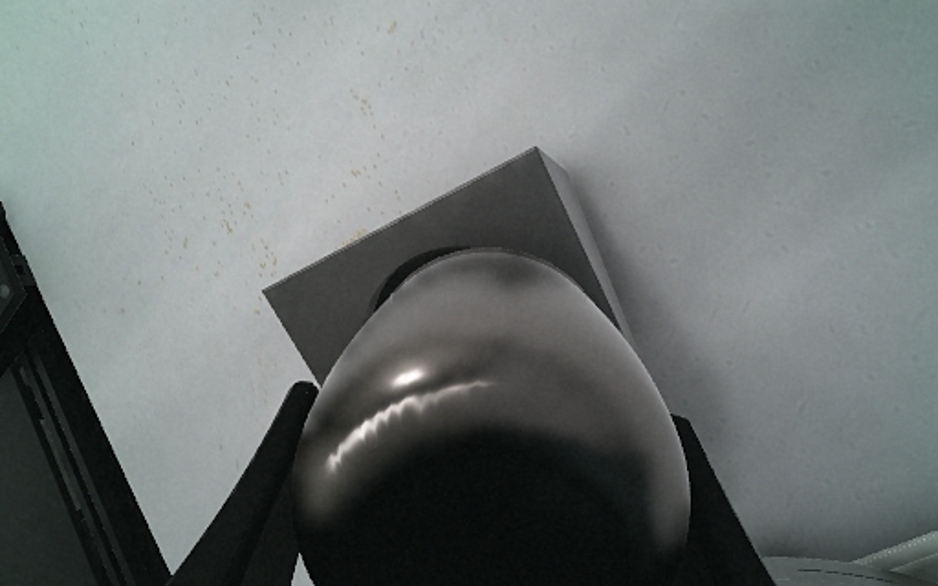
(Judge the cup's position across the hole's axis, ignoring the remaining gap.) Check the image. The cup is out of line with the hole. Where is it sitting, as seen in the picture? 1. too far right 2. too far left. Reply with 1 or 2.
1
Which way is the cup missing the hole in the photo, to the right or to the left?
It's missing it to the right.
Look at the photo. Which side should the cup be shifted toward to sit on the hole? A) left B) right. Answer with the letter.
A
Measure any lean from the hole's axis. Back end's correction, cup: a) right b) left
b
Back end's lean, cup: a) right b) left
a
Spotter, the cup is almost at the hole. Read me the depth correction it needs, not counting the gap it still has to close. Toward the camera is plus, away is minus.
-8 mm
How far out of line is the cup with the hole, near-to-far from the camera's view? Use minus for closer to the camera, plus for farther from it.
-8 mm
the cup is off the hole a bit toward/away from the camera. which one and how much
toward, 8 mm
